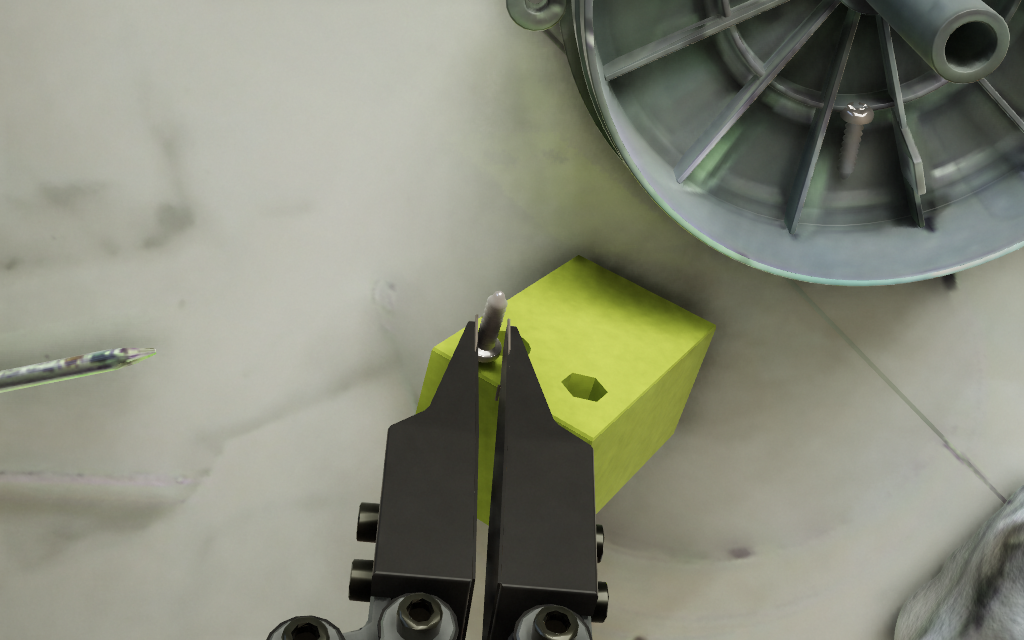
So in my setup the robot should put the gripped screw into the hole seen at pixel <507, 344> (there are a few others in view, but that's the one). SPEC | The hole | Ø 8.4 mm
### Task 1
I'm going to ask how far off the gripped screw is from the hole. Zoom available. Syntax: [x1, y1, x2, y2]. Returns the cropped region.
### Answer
[390, 230, 570, 410]
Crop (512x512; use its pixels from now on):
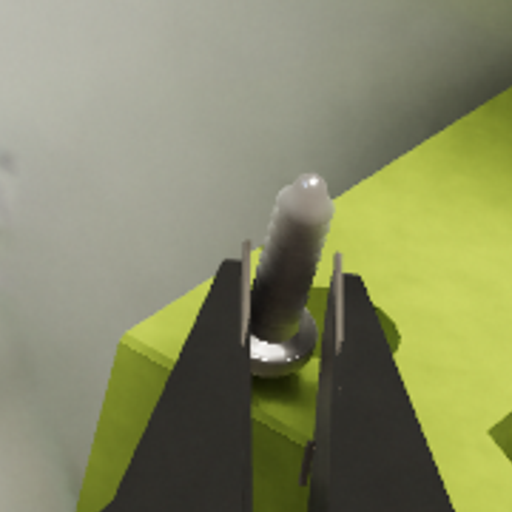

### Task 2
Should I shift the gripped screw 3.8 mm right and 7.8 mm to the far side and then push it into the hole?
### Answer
Not yet. Swing the gripped screw's back end 14° to the far side, pivoting on its leading end. Then make that move, and push it straight in.

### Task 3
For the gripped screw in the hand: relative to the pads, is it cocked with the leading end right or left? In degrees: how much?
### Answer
left, 5°

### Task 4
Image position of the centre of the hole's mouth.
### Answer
[334, 325]

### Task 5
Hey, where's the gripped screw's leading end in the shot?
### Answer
[262, 349]

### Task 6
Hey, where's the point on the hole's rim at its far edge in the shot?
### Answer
[343, 290]

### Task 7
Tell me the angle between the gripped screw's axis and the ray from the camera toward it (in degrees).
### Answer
43°

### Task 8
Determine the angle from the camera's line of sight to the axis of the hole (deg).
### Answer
58°

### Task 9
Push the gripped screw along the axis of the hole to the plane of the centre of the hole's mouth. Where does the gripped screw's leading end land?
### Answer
[255, 373]

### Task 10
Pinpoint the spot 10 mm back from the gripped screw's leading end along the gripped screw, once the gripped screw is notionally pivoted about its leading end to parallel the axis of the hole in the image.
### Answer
[301, 210]
